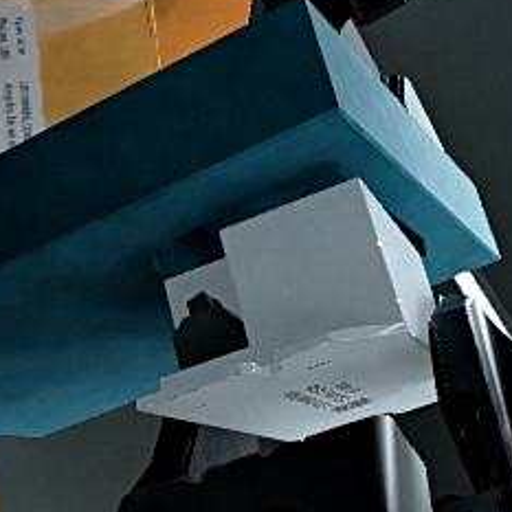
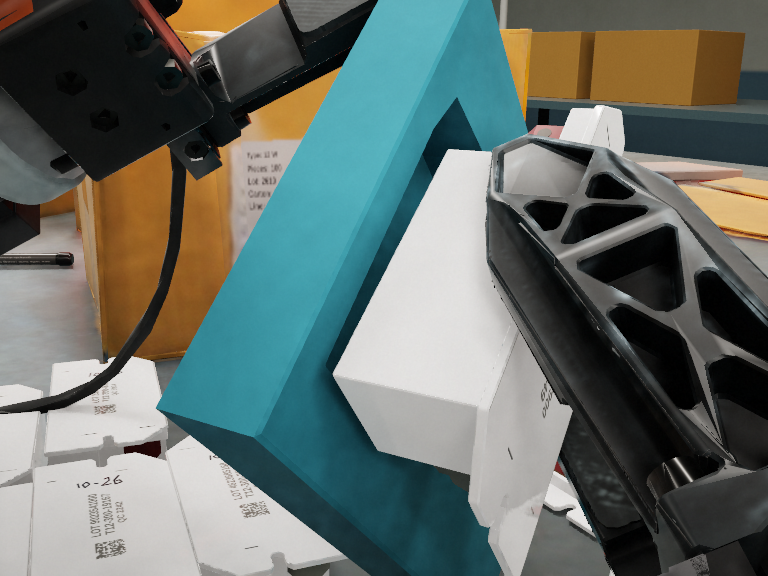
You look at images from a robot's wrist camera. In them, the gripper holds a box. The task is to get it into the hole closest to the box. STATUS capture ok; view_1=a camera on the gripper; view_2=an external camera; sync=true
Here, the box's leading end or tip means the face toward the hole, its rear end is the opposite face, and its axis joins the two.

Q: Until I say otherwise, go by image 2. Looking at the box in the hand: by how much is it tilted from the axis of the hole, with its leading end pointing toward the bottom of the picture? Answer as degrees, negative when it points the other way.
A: 1
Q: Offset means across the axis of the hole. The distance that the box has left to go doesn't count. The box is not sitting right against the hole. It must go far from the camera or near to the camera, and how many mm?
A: Far from the camera, by 4.2 mm.
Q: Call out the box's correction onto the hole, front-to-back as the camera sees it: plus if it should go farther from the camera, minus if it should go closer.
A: +4.2 mm
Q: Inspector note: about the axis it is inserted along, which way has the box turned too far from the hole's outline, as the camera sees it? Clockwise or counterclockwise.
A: clockwise
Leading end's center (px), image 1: [299, 265]
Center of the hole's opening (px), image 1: [299, 256]
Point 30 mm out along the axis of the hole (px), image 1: [342, 404]
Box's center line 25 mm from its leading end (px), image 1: [338, 393]
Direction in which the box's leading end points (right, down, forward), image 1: [-0.26, -0.92, 0.30]
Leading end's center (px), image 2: [435, 295]
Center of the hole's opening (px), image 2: [430, 271]
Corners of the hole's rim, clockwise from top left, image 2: [457, 76], [502, 206], [403, 460], [324, 365]
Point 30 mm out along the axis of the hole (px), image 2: [582, 295]
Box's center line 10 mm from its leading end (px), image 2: [485, 302]
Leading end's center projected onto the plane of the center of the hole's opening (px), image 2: [417, 292]
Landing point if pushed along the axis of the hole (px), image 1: [294, 247]
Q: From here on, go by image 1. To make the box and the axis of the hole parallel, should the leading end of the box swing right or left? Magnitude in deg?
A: Right, 1°
